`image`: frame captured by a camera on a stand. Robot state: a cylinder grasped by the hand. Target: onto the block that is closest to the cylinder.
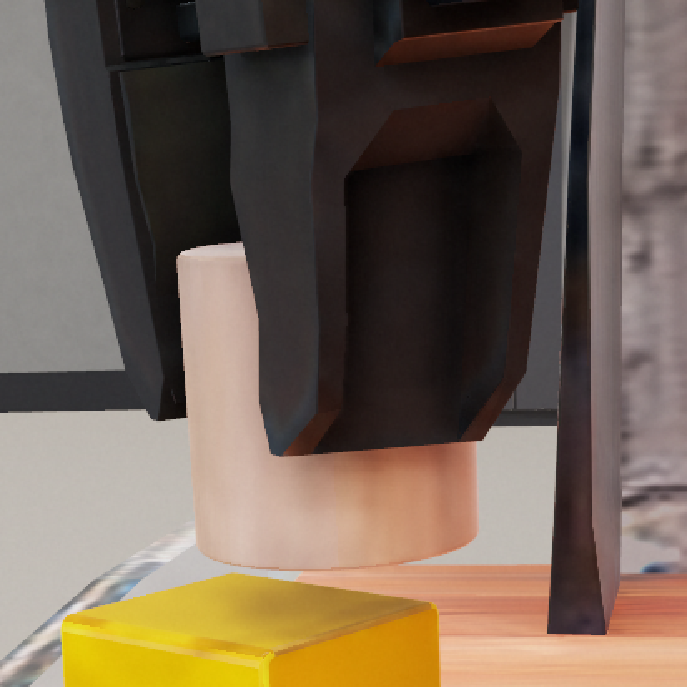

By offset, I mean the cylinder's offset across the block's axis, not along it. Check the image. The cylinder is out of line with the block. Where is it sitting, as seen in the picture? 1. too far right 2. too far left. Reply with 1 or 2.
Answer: 1

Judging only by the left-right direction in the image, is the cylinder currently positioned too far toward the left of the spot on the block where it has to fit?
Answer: No

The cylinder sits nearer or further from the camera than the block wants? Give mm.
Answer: Nearer, 2 mm.

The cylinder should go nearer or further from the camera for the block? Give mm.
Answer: Further, 2 mm.

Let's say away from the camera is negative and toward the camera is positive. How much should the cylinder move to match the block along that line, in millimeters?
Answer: -2 mm
